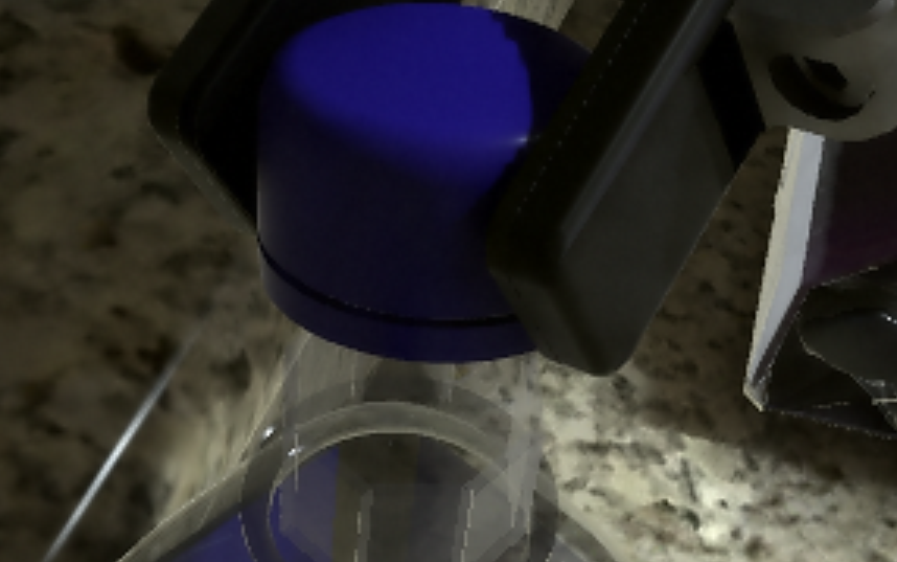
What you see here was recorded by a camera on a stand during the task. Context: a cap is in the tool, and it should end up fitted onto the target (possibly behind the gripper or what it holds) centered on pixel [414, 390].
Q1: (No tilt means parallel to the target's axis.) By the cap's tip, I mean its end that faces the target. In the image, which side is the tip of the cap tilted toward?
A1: Right
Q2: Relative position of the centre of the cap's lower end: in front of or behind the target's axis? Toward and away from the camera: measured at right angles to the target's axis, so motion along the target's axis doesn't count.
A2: behind
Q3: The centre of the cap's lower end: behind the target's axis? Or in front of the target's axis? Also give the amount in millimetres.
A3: 2.8 mm behind
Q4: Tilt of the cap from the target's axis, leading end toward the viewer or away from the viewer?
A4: toward
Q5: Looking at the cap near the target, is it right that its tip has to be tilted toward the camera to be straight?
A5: No
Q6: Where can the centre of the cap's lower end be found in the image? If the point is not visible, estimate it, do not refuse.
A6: x=437, y=269
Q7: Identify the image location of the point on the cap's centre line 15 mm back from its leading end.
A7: x=443, y=115
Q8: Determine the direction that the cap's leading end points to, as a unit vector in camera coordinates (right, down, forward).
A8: [-0.11, 0.83, 0.54]
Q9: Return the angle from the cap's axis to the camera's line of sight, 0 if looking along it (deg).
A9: 60
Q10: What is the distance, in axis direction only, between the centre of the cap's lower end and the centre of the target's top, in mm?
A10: 14.0
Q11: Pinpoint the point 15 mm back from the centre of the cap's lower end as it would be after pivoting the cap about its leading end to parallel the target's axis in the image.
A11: x=451, y=148
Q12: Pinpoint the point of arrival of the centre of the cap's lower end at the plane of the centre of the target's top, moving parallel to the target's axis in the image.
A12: x=425, y=367
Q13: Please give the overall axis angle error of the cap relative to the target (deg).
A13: 18
